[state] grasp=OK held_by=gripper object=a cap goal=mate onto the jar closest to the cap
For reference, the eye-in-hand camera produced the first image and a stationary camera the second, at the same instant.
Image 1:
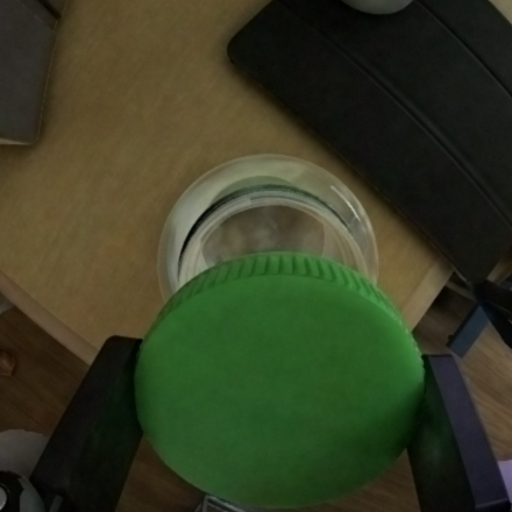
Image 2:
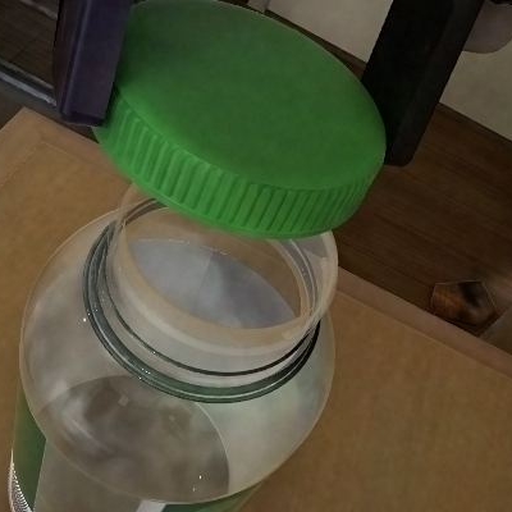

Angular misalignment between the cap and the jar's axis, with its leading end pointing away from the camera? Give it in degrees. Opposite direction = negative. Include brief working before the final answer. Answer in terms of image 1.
If it were straight, the cap would be seen about 28° from end-on
It's seen about 33° from end-on
Its rear end leans 33 - 28 = 5° further from the camera, so its leading end points nearer to the camera
So: -5

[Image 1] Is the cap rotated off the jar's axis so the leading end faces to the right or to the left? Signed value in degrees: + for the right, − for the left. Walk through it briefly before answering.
Leading end at (279,385)
10 mm back along its center line: (278,412)
If it were straight, that would be at (282,408)
The difference has a component of 4.3 px to the left
At about 5.19 px/mm, that's 4.3 / 5.19 = 0.8 mm
Its rear end leans asin(0.8 / 10) = 5° that way, so its leading end points to the right
So: 5

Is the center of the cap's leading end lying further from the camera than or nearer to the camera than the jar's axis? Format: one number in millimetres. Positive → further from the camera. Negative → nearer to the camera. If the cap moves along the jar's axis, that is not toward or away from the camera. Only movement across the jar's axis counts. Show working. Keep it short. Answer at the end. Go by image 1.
Image 1: leading end at (279,385), jar at (275,298)
Image 2: leading end at (235,130), jar at (234,235)
Let g be the gap along the axis, d the offset away from image 1's camera, and s the offset to the right in image 1
s ≈ -2.3 mm
In image 1 it looks 18.9 mm out along the axis: 0.26 g + 0.97 d + 0.05 s = 18.9
In image 2 it looks 19.6 mm out along the axis: 0.65 g + 0.57 d - 0.5 s = 19.6
Solving: g = 14.6 mm, d = 15.7 mm
So: 15.7
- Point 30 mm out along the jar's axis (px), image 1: (284,343)
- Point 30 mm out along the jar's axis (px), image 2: (280,134)
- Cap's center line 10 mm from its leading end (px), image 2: (251,91)
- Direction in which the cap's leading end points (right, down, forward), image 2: [-0.39, 0.62, 0.68]
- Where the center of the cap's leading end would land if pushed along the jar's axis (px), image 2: (217,177)
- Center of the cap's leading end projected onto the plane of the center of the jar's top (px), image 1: (275,358)

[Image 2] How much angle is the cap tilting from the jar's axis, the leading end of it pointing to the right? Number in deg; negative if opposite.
-1

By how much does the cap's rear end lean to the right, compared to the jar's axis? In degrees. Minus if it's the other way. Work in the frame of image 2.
1
